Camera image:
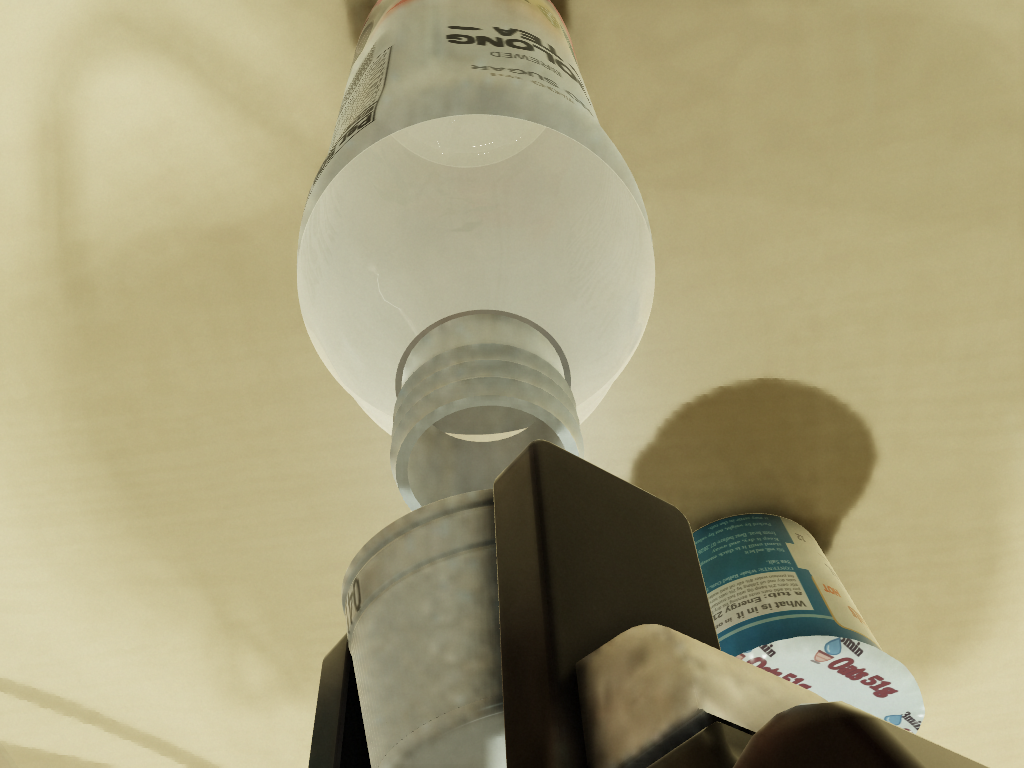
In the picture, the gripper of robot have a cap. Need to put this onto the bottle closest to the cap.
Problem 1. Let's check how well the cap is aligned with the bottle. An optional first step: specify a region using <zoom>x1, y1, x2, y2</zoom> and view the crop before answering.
<zoom>290, 240, 750, 700</zoom>
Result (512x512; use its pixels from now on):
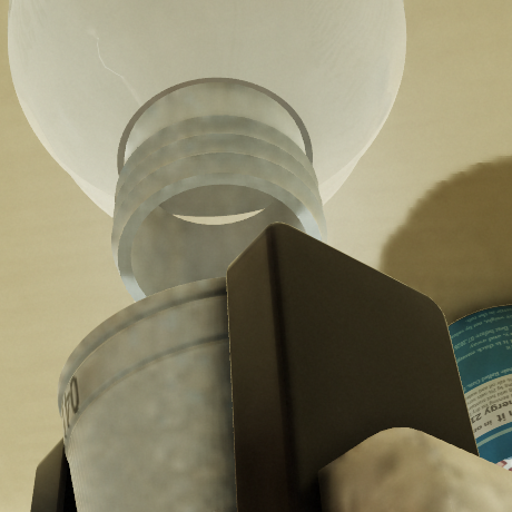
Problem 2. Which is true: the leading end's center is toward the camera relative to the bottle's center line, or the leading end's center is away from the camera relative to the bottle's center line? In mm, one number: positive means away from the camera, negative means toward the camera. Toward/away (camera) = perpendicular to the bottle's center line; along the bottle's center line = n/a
-1.4
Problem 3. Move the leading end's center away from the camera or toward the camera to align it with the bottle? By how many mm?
1.4 mm away
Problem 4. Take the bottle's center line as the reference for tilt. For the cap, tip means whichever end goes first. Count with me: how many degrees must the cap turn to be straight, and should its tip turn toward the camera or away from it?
13 degrees, away from the camera.
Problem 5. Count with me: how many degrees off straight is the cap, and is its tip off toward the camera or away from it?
13 degrees, toward the camera.
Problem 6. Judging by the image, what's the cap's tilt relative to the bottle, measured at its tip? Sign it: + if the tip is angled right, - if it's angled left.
-8°
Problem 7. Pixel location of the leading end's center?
[213, 372]
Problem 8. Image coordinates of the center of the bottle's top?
[220, 257]
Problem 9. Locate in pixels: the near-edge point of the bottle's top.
[216, 171]
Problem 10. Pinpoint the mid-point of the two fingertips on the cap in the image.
[226, 381]
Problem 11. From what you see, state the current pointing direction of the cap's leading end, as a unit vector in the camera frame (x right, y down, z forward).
[-0.20, -0.70, 0.68]
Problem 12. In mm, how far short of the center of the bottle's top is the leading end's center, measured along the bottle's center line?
20.8 mm
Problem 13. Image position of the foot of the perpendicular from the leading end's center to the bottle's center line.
[227, 381]
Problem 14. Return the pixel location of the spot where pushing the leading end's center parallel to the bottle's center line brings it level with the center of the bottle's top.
[208, 249]
